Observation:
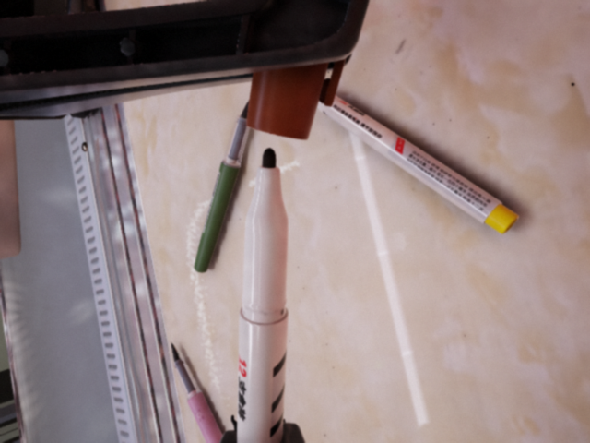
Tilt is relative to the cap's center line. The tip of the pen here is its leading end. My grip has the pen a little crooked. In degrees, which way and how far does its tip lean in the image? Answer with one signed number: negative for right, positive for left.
10°
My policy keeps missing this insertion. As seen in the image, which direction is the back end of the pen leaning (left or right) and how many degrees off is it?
Right, 10 degrees
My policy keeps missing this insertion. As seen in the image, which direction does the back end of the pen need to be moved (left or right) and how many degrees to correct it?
Left, 10 degrees
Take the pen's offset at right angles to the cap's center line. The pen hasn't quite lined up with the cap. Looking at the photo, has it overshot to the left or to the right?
It has overshot to the left.
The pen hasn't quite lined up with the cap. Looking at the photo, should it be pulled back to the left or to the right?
It should be pulled back to the right.
